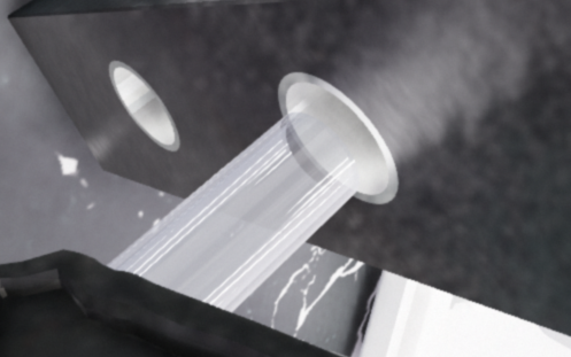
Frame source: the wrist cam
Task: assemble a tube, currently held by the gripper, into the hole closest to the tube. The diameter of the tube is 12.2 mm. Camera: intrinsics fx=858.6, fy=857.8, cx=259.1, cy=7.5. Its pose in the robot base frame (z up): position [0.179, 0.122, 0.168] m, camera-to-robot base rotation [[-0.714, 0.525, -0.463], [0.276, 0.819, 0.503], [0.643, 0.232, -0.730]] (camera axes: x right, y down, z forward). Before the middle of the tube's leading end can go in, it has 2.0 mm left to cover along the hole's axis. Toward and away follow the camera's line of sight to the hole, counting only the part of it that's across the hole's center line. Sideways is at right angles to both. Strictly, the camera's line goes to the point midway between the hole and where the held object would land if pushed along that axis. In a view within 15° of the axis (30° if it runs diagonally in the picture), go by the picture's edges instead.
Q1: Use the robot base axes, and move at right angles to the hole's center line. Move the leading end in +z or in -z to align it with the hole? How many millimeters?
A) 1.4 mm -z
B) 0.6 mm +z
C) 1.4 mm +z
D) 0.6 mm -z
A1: C

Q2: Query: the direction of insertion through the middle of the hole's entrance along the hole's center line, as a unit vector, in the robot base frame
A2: [-1.00, 0.00, 0.00]

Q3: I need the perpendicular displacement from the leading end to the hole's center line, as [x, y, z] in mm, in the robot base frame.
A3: [0.0, -1.6, 1.4]

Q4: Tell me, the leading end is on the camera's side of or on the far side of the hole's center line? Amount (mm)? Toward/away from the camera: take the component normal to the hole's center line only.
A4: 2.1 mm to the far side

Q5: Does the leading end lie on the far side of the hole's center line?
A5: yes

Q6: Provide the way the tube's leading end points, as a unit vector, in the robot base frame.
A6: [-1.00, 0.07, -0.07]

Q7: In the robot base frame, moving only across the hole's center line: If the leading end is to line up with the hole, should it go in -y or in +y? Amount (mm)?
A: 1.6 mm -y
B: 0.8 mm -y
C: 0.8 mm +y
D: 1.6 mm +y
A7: A

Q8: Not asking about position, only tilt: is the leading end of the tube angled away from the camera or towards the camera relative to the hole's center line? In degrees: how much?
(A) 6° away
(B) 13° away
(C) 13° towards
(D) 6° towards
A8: A

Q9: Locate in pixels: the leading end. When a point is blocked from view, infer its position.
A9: (318, 155)

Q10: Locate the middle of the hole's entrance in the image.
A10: (335, 139)

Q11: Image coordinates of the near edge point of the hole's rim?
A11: (359, 117)

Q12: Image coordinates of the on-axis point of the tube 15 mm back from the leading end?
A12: (230, 234)

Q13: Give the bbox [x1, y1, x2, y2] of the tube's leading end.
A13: [280, 112, 359, 197]

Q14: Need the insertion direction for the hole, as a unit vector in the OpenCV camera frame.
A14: [0.71, -0.52, 0.46]

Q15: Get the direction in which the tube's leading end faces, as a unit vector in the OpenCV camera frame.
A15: [0.68, -0.49, 0.55]

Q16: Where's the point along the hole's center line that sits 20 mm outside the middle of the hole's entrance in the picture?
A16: (209, 250)

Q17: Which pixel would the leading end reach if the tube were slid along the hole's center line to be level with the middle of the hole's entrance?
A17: (330, 145)

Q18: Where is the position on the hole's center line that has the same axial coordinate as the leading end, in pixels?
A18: (323, 149)

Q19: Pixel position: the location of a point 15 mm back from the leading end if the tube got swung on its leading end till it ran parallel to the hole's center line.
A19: (226, 236)
